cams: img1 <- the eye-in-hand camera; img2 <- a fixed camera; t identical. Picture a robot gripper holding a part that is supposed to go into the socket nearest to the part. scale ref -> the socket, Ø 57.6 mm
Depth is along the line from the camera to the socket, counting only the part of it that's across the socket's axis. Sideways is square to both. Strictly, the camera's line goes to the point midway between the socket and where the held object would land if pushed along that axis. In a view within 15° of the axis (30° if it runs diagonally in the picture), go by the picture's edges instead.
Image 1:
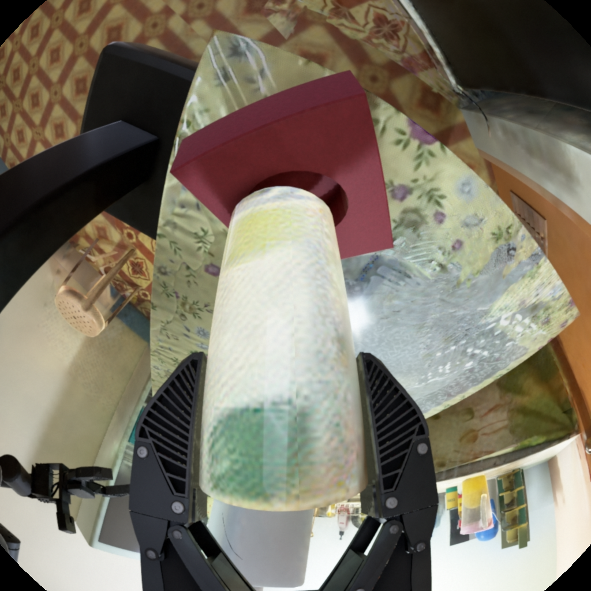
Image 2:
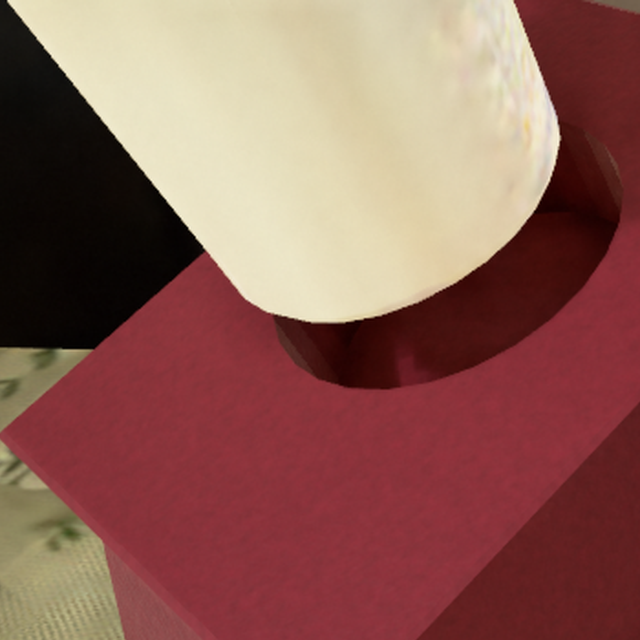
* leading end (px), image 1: (281, 220)
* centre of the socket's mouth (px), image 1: (296, 210)
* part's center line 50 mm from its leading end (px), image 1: (281, 304)
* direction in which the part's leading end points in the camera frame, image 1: [-0.02, -0.91, 0.41]
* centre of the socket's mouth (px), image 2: (443, 242)
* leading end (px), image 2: (398, 203)
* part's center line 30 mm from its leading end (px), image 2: (307, 42)
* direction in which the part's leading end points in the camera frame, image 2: [0.35, 0.67, 0.66]
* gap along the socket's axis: 5 mm
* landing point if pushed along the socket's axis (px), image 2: (411, 224)
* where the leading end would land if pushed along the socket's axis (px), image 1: (281, 214)

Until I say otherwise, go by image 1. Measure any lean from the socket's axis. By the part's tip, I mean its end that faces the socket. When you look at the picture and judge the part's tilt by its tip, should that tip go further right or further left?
The tip should go further left.

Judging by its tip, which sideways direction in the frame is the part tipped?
Right

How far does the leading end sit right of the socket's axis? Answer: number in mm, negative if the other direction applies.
-8

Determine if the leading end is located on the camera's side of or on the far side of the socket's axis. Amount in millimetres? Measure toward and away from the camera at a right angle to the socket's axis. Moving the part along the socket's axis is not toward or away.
far side, 3 mm

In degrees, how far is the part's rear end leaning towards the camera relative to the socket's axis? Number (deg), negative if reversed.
+1.0

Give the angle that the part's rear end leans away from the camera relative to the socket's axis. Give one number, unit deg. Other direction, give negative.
-1.0

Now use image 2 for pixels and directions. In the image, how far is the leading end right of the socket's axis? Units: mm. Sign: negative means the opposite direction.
-3

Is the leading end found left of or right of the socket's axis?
left

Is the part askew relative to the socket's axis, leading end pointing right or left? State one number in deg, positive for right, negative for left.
-1.0
